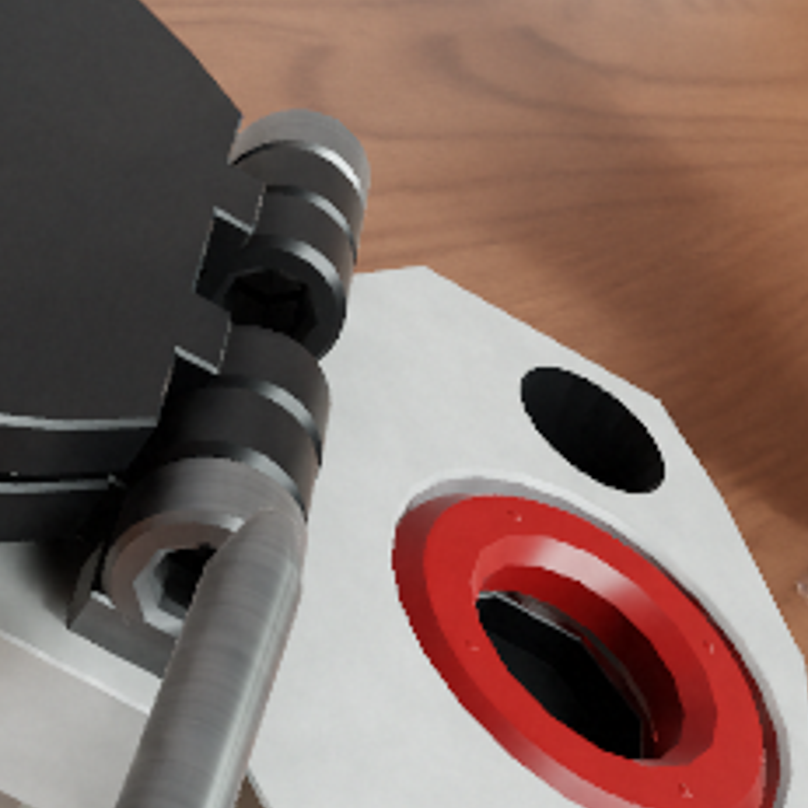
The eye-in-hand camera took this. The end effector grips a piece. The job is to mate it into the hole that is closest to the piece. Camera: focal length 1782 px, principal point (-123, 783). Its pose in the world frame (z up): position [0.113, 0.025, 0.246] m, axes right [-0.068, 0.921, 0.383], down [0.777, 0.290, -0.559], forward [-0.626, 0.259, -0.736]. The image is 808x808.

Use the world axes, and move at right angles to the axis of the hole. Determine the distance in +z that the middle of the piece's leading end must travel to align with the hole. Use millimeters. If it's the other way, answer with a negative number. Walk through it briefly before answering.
Move right ≈ -3.9 mm, along [0.20, 0.91, 0.37]
Move away from the camera ≈ 9.3 mm, along [0.07, 0.37, -0.93]
z: -3.9 × 0.37 + 9.3 × -0.93 = -10.1 mm
Answer: -10.1

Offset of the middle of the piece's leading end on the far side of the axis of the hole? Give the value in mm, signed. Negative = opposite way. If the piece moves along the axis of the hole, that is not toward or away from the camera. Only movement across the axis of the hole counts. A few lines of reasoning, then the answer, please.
Leading end at (274, 519), hole at (262, 313)
Gap along the axis ≈ 38.3 mm
Pushed straight in, it lands at (335, 214)
Its miss has a component of 109.4 px towards the camera
Scale that way ≈ 11.77 px/mm
Offset = 109.4 / 11.77 = 9.3 mm
Answer: -9.3

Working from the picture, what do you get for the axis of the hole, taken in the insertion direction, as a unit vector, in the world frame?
[-0.98, 0.21, 0.01]

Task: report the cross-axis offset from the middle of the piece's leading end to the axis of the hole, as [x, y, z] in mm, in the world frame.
[-0.1, -0.1, -10.1]

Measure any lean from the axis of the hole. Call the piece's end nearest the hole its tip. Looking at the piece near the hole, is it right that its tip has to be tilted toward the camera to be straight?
No

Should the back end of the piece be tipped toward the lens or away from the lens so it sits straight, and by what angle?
Toward the lens, 5°
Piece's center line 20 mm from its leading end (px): (193, 754)
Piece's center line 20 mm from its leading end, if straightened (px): (230, 742)
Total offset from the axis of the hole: 10.1 mm
